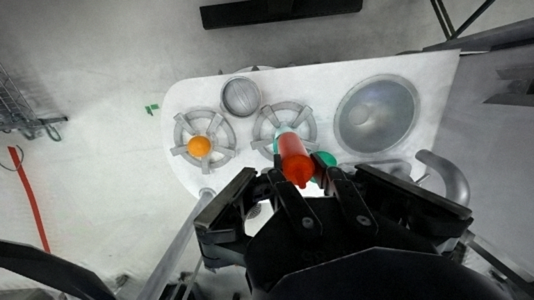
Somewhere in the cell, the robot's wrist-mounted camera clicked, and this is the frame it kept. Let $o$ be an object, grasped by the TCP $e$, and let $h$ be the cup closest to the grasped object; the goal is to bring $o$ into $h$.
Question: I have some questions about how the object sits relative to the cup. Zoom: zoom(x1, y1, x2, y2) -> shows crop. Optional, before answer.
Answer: zoom(230, 110, 340, 220)
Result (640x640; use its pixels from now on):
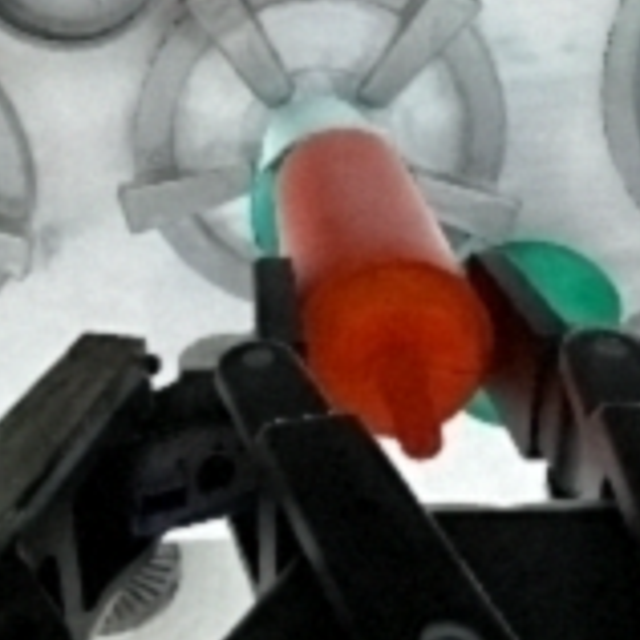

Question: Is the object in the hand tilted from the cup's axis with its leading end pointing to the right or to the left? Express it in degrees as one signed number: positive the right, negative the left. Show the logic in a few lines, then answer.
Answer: Leading end at [341, 190]
50 mm back along its center line: [366, 269]
If it were straight, that would be at [365, 266]
The difference has a component of 0.0 px to the right
At about 4.85 px/mm, that's 0.0 / 4.85 = 0.0 mm
Its rear end leans asin(0.0 / 50) = 0° that way
Answer: 0

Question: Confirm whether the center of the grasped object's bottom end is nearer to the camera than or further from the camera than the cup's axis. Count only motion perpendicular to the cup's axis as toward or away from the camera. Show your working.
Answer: Leading end at [341, 190], cup at [336, 213]
Gap along the axis ≈ 16.0 mm
Pushed straight in, it lands at [335, 172]
Its miss has a component of 39.7 px nearer to the camera
Scale that way ≈ 3.37 px/mm
Offset = 39.7 / 3.37 = 11.8 mm
Answer: nearer

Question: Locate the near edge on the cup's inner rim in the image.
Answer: [313, 137]

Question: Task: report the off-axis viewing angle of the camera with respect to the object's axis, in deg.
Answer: 20°

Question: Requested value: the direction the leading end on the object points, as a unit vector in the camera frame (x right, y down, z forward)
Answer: [0.03, -0.37, 0.93]

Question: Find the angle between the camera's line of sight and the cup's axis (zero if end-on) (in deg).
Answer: 21°
